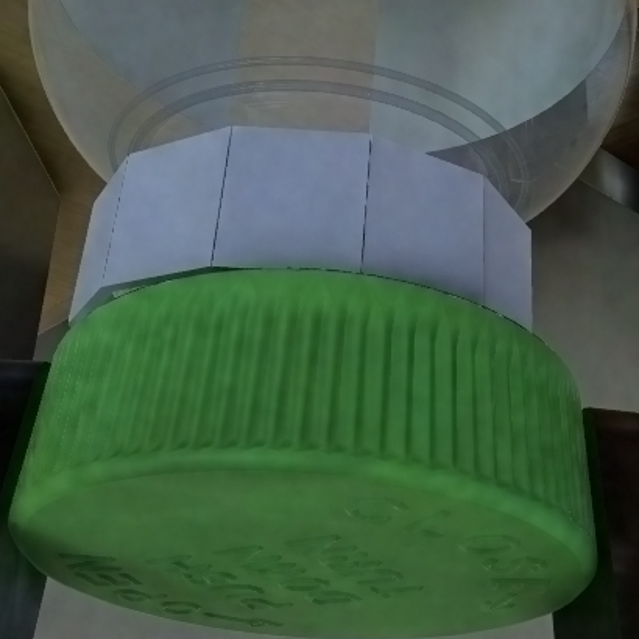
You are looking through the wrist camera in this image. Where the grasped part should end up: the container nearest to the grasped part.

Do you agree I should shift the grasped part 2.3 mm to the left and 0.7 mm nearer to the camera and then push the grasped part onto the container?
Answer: No. Tilt the grasped part's tail end 10 degrees further from the camera, pivoting on its leading end. Then make that move, and guide it straight on.
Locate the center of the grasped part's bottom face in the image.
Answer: [316, 410]
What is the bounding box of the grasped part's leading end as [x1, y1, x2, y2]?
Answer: [54, 265, 580, 501]
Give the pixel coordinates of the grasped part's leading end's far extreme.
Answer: [306, 500]
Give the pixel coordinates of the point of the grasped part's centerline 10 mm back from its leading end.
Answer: [309, 495]
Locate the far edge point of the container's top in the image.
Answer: [297, 416]
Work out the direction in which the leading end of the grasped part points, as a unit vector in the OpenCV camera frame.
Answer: [0.05, -0.81, 0.58]
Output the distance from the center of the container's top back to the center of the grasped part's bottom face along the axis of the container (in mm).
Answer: 5.7
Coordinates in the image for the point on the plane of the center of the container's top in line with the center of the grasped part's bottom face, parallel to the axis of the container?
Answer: [320, 362]
